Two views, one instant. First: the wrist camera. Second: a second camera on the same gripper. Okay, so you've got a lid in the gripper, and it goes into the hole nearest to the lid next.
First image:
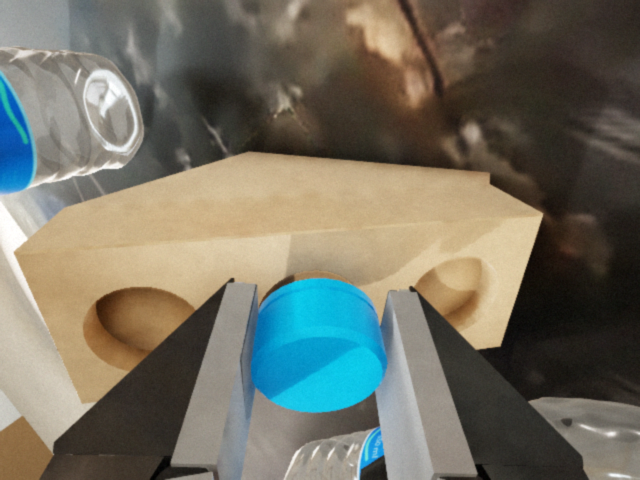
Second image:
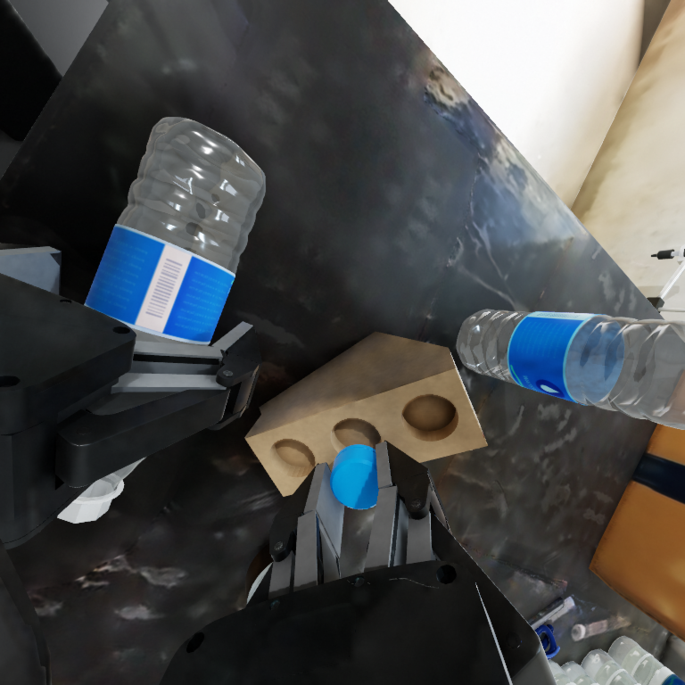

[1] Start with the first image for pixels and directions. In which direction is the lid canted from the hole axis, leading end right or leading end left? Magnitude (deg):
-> 8.7° right

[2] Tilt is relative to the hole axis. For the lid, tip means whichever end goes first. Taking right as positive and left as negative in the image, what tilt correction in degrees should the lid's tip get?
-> -8.7°

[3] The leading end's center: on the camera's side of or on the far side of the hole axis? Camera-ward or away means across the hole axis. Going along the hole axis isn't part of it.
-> Camera's side

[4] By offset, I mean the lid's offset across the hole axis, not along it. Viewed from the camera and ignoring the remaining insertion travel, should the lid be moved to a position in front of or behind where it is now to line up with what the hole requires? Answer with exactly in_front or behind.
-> behind

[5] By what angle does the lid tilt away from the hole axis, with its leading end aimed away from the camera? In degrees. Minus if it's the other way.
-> -5.9

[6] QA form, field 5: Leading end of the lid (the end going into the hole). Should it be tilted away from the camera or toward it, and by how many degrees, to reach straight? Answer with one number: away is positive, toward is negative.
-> 5.9°

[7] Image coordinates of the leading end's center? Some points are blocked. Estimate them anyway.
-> [316, 322]

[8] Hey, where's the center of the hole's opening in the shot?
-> [310, 314]

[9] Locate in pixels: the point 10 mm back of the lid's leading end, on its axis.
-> [318, 356]

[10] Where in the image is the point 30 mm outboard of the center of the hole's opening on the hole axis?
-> [331, 401]

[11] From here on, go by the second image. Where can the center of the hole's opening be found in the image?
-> [355, 440]

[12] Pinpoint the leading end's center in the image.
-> [359, 468]

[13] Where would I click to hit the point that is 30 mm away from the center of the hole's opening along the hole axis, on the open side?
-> [347, 478]

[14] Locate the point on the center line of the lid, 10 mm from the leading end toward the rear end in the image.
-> [358, 479]

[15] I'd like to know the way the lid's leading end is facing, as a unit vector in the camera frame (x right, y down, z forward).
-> [0.12, -0.19, 0.97]

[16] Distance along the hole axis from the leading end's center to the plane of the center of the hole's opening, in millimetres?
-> 14.0 mm

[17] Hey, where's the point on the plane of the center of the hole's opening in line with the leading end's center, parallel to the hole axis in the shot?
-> [362, 451]

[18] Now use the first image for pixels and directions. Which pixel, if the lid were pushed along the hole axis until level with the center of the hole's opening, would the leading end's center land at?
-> [308, 289]
